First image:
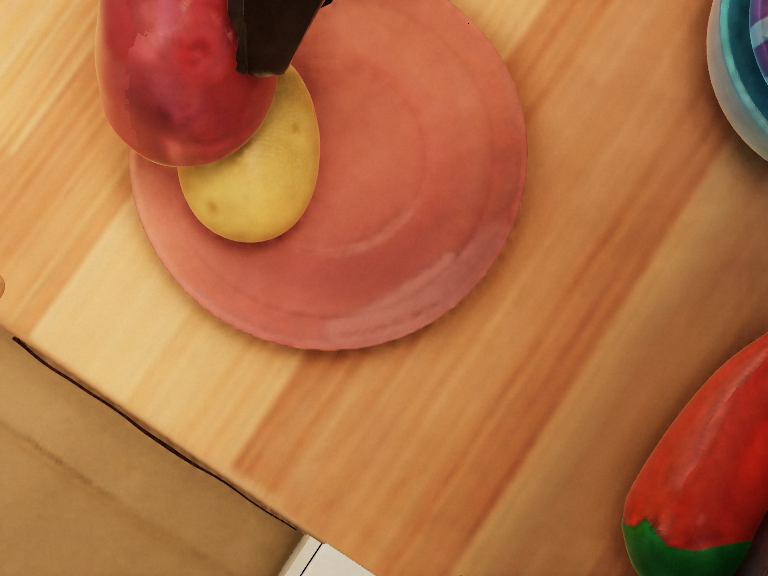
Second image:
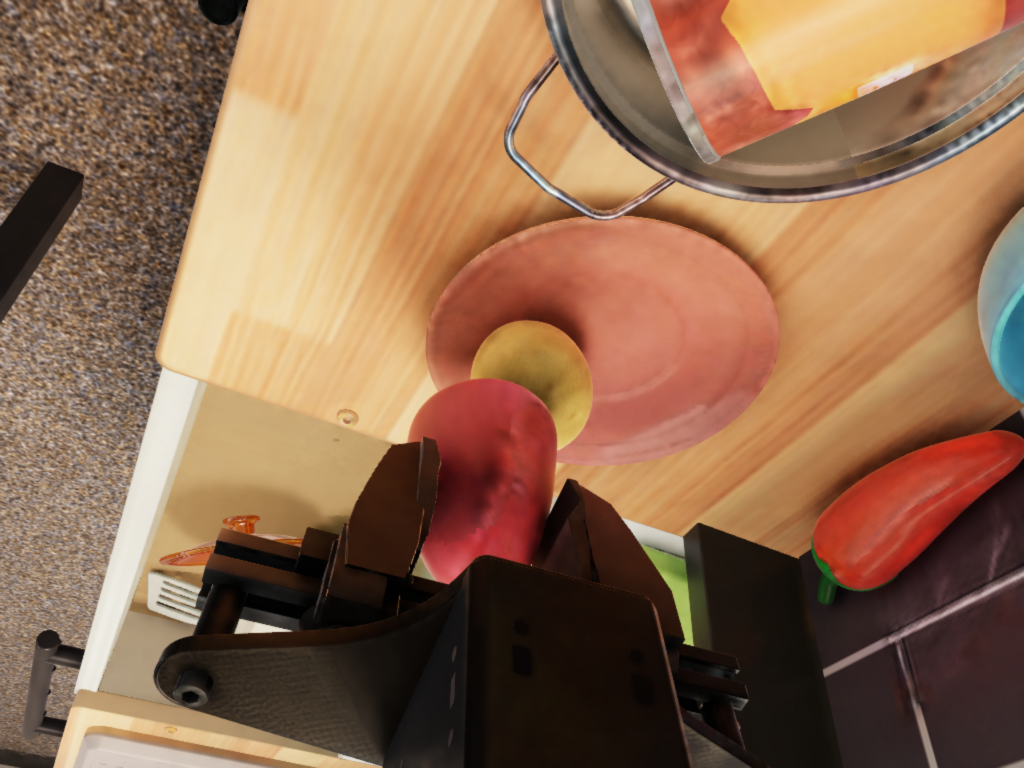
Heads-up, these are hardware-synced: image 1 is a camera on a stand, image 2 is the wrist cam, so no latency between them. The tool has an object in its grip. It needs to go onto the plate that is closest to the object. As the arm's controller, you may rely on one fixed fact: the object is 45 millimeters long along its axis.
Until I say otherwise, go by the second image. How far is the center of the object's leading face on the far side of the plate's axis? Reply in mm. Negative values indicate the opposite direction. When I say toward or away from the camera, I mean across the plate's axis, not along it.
-2.5

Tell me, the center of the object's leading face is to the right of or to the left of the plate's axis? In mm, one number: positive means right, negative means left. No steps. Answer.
-29.9

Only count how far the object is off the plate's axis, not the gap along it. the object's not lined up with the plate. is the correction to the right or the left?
to the right

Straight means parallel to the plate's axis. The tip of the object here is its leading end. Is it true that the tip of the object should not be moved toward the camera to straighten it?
No

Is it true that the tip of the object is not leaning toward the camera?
Yes

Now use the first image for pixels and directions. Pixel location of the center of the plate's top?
(329, 152)

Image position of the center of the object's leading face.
(193, 85)

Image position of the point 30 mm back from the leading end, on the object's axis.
(182, 10)

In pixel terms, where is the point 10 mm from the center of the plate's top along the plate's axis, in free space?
(329, 141)

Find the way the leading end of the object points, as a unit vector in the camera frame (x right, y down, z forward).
[-0.09, 0.32, 0.94]

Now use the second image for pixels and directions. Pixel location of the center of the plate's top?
(599, 353)

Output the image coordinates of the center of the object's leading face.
(485, 440)

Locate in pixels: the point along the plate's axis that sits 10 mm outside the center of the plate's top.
(600, 380)

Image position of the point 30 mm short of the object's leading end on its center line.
(479, 528)

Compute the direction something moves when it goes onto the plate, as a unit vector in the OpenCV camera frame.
[0.04, -0.74, 0.67]

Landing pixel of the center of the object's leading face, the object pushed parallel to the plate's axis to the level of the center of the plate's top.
(493, 345)

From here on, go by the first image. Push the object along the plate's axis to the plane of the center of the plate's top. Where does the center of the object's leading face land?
(210, 129)
